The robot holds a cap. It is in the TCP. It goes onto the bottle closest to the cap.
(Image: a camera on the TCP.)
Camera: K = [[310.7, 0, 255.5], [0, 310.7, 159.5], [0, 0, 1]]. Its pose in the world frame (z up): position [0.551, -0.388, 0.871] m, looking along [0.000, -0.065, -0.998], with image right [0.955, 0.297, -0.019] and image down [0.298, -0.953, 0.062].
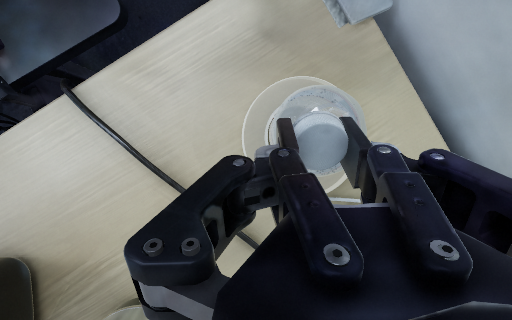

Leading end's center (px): (316, 136)
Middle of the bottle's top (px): (334, 128)
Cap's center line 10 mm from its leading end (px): (320, 145)

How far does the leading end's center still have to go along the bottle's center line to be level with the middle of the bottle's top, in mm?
Can't tell exactly when looking along the axis: about 0 to 17 mm. A look from the side would settle it.
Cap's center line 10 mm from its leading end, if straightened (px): (319, 136)
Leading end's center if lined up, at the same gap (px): (339, 127)
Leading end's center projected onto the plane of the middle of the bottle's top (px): (312, 136)

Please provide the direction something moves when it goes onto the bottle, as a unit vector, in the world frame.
[0.00, 0.00, -1.00]

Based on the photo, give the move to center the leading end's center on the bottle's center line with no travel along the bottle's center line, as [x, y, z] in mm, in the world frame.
[10.2, 7.8, 0.0]

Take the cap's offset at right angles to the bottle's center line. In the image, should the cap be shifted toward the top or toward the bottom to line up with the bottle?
Toward the top

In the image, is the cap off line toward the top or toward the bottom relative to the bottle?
Toward the bottom

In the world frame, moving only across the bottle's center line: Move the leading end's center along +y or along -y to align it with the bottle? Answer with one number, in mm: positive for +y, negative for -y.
7.8

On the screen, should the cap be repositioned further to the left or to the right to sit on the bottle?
It should be repositioned further to the right.

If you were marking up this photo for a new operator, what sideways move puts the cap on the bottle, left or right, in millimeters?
Right, 12.0 mm

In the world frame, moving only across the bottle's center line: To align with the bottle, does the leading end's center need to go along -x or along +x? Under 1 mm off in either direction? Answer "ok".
+x

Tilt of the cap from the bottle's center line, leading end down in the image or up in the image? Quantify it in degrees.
Up, 28 degrees

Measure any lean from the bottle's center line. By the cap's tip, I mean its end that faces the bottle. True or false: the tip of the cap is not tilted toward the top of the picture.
False
